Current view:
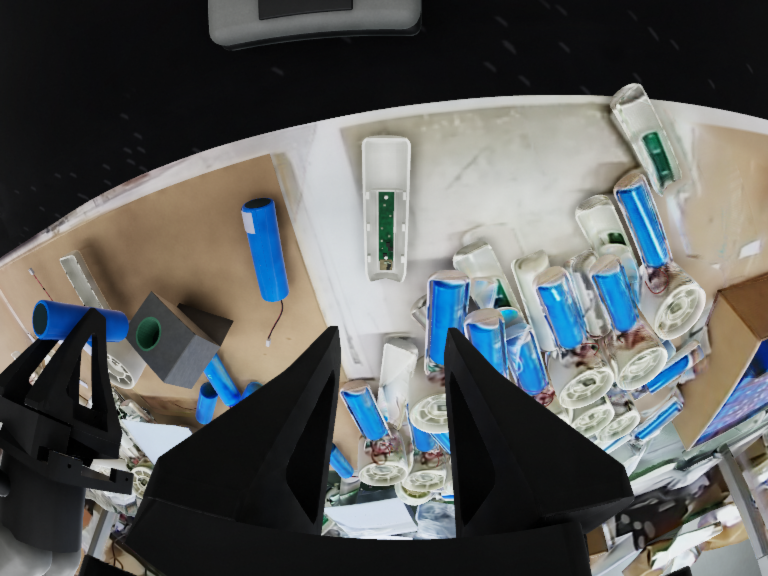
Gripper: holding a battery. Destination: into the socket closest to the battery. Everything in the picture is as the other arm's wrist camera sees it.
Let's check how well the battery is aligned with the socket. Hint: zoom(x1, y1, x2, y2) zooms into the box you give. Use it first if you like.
zoom(20, 250, 180, 410)
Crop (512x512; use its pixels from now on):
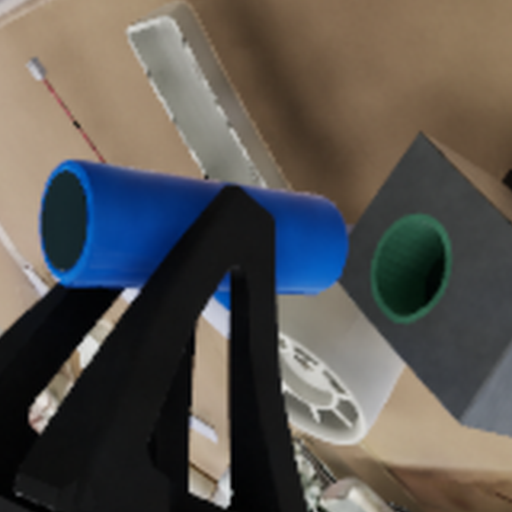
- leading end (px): (318, 245)
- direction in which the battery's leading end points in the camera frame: [0.02, 0.14, 0.99]
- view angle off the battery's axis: 45°
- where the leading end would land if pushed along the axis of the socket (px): (386, 275)
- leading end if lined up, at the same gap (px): (342, 237)

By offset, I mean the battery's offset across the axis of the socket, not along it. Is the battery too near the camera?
No

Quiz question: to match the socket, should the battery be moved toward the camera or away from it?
Toward it
